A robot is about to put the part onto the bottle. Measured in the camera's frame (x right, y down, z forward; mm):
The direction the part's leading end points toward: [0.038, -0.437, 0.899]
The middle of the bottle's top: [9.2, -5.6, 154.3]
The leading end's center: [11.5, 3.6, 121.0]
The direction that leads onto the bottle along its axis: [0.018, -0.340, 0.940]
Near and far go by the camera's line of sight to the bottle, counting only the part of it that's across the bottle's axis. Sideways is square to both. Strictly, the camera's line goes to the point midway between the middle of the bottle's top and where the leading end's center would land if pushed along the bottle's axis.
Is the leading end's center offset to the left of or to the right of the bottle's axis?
right
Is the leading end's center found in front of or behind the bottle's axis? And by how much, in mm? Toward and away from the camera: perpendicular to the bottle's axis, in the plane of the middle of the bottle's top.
in front, 2.2 mm
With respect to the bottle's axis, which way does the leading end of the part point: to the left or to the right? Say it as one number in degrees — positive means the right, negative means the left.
+2
